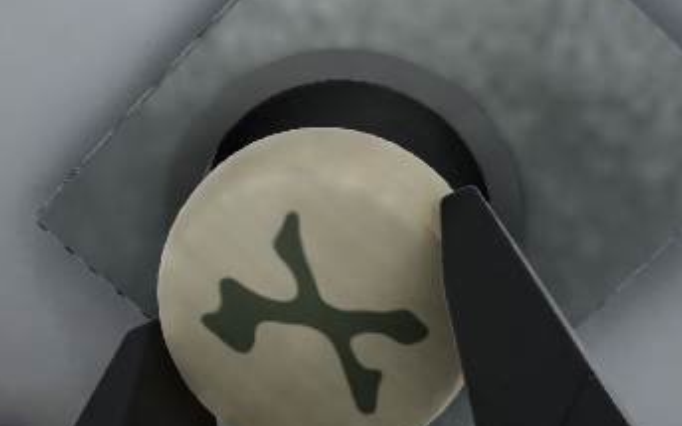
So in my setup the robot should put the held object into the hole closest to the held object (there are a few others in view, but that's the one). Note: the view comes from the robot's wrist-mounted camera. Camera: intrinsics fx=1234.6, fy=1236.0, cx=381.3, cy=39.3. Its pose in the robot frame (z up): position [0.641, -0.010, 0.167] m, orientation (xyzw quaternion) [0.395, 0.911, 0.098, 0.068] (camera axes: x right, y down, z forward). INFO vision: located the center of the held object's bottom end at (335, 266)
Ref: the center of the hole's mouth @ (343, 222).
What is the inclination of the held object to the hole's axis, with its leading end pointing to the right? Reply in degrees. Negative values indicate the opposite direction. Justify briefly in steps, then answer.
Leading end at (335, 266)
10 mm back along its center line: (317, 305)
If it were straight, that would be at (327, 304)
The difference has a component of 9.6 px to the left
At about 9.17 px/mm, that's 9.6 / 9.17 = 1.0 mm
Its tail end leans asin(1.0 / 10) = 6° that way, so its leading end points to the right
Final answer: +6

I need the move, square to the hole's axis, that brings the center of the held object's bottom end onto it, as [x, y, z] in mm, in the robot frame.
[1.4, 0.8, 0.0]

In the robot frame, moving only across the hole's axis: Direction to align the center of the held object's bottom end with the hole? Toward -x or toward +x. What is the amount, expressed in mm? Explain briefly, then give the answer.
Move to the right ≈ -0.1 mm, along [-0.52, 0.85, 0.00]
Move further from the camera ≈ 1.6 mm, along [0.85, 0.52, 0.00]
x: -0.1 × -0.52 + 1.6 × 0.85 = 1.4 mm
Final answer: 1.4 mm +x

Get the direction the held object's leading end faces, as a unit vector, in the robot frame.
[-0.08, 0.07, -0.99]

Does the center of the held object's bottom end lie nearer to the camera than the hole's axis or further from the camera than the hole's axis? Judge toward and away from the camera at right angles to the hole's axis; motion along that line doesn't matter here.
Nearer

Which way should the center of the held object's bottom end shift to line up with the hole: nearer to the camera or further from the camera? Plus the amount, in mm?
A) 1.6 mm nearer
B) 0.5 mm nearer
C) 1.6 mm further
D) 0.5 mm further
C
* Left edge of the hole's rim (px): (199, 192)
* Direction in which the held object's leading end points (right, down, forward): [0.15, -0.24, 0.96]
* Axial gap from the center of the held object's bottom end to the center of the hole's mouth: 17.9 mm
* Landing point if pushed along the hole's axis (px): (346, 210)
